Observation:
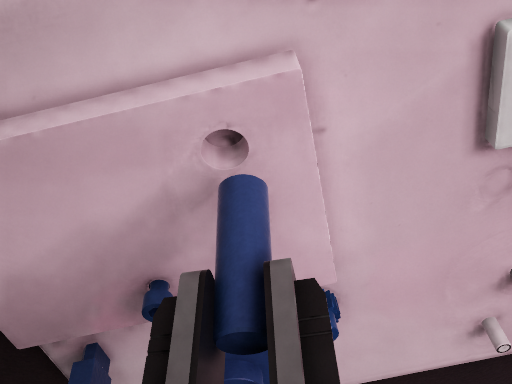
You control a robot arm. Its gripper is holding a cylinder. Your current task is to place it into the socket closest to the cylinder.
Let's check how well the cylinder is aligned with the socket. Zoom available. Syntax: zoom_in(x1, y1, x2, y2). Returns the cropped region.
zoom_in(130, 84, 430, 384)
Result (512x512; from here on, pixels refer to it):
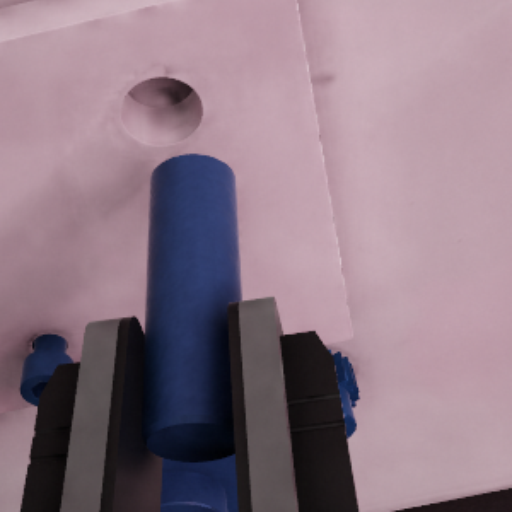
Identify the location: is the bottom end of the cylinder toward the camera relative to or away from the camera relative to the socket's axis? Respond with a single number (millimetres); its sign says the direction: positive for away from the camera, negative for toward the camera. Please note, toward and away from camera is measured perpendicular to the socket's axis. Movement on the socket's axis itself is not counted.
-0.2
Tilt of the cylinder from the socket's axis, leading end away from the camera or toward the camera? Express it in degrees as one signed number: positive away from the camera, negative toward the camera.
-12
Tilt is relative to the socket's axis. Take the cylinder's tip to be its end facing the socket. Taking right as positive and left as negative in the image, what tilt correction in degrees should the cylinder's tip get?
-4°
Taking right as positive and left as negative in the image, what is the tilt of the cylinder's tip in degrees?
4°
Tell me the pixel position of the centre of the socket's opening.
(161, 113)
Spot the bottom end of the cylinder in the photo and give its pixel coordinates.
(192, 179)
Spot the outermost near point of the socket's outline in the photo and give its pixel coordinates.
(158, 78)
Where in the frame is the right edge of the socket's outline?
(202, 109)
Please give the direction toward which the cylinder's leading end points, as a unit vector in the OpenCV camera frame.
[-0.02, -0.77, 0.64]
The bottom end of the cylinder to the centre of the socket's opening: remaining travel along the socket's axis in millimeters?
22.7 mm
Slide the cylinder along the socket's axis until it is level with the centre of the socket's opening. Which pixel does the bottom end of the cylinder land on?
(185, 110)
